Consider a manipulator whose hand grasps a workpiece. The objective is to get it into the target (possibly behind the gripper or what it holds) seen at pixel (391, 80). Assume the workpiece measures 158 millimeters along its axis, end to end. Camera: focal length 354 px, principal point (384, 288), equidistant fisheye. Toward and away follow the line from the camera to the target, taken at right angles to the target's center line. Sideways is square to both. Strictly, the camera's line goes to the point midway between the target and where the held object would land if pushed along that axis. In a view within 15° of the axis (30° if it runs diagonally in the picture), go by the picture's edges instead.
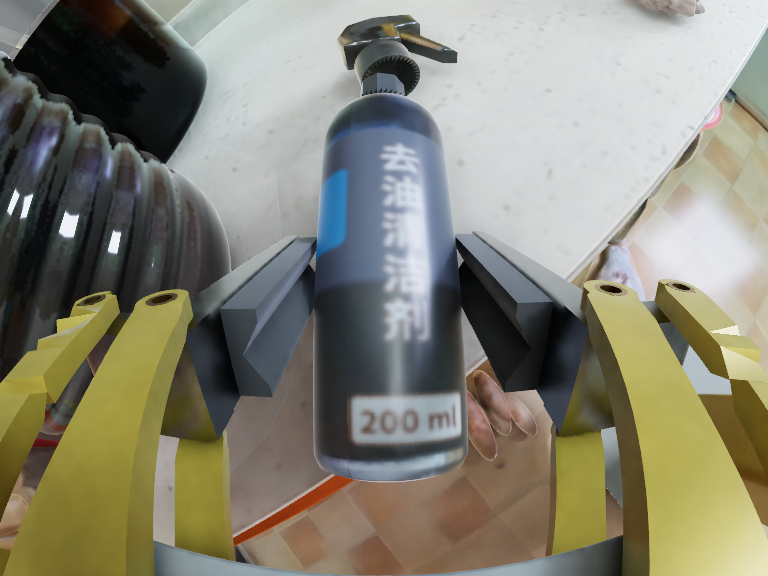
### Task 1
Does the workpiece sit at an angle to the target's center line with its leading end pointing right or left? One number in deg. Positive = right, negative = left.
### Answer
+15
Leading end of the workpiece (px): (382, 88)
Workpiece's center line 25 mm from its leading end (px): (383, 125)
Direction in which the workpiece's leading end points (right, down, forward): [-0.02, -0.96, 0.28]
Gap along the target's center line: 5 mm
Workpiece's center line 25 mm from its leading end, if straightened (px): (397, 121)
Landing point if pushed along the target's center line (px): (379, 82)
